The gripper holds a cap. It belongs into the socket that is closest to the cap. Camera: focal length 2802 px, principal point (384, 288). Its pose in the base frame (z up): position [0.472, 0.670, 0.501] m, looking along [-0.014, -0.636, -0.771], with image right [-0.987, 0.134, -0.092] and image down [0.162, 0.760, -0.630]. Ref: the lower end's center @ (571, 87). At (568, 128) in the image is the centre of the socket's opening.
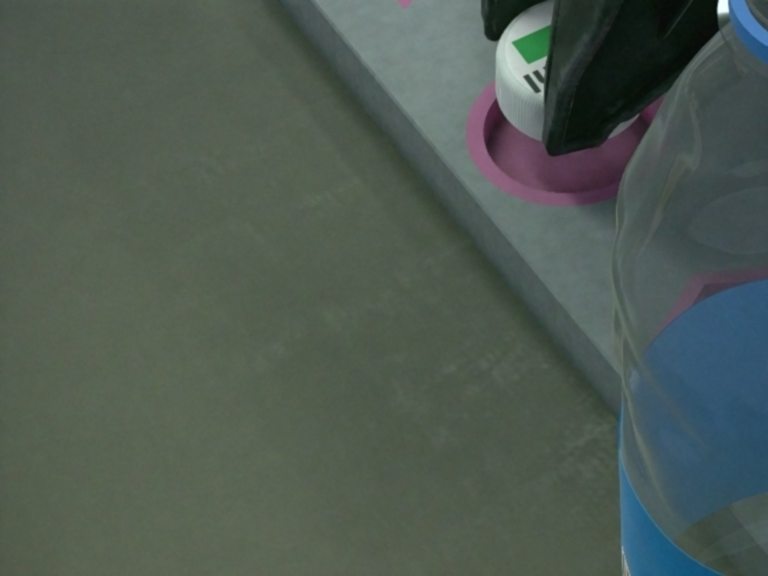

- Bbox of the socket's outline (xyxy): [483, 66, 654, 192]
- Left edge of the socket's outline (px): (483, 133)
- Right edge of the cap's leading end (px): (648, 83)
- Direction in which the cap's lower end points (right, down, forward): [0.06, 0.59, 0.81]
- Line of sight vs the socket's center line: 42.4 deg

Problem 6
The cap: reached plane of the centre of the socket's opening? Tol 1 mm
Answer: No
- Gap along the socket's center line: 11.2 mm
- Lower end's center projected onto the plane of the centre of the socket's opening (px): (573, 122)

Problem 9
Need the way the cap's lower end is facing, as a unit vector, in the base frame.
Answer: [0.03, -0.06, -1.00]

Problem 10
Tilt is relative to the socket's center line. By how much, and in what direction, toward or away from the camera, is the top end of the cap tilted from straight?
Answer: 3.2° toward the camera

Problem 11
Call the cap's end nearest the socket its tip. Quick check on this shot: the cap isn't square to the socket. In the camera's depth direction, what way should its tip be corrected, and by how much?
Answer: Toward the camera, 3.2°

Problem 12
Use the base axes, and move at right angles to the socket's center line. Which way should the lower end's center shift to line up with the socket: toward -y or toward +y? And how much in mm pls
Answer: +y, 1.5 mm

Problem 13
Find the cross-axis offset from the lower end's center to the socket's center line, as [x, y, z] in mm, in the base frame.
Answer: [1.4, 1.5, 0.0]

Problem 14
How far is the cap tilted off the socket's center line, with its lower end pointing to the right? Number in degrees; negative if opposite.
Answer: -2.0

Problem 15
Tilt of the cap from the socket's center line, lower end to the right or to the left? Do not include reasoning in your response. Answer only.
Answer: Left

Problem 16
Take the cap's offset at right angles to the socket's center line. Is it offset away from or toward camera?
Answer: Away

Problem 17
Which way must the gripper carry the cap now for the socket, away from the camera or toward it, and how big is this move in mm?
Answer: Toward the camera, 1.7 mm.
